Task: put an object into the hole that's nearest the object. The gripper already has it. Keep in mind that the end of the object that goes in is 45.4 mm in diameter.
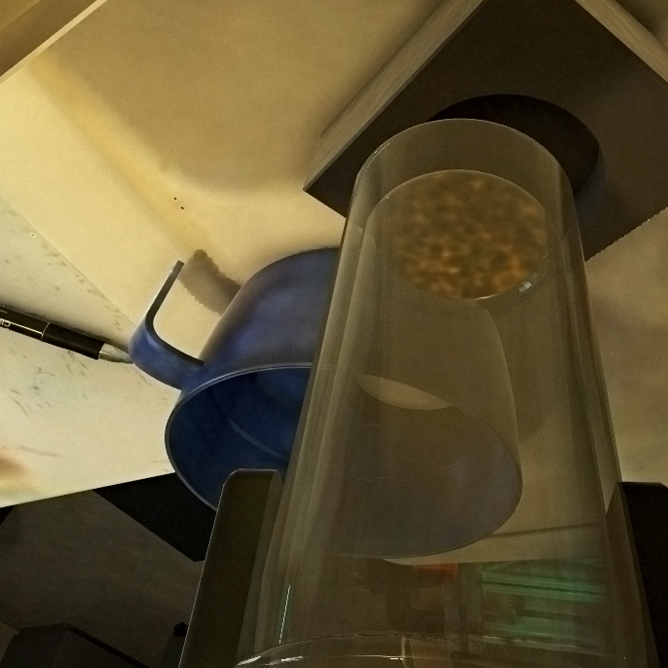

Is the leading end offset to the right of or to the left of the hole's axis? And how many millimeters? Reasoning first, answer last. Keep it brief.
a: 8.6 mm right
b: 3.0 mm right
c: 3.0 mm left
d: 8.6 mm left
Leading end at (460, 205), hole at (500, 182)
Gap along the axis ≈ 17.1 mm
Pushed straight in, it lands at (463, 157)
Its miss has a component of 37.6 px to the left
Scale that way ≈ 4.38 px/mm
Offset = 37.6 / 4.38 = 8.6 mm
=> d

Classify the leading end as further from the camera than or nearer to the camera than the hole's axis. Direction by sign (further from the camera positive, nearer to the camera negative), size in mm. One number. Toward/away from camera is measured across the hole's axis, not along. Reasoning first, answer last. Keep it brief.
Leading end at (460, 205), hole at (500, 182)
Gap along the axis ≈ 17.1 mm
Pushed straight in, it lands at (463, 157)
Its miss has a component of 24.5 px nearer to the camera
Scale that way ≈ 3.46 px/mm
Offset = 24.5 / 3.46 = 7.1 mm
=> -7.1

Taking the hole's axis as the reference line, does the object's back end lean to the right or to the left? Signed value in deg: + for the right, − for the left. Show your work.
Leading end at (460, 205)
50 mm back along its center line: (453, 418)
If it were straight, that would be at (451, 418)
The difference has a component of 2.4 px to the right
At about 6.65 px/mm, that's 2.4 / 6.65 = 0.4 mm
Its back end leans asin(0.4 / 50) = 0° that way
=> 0
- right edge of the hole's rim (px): (605, 182)
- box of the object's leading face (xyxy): [354, 114, 571, 280]
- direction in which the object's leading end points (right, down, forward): [0.11, -0.61, 0.78]
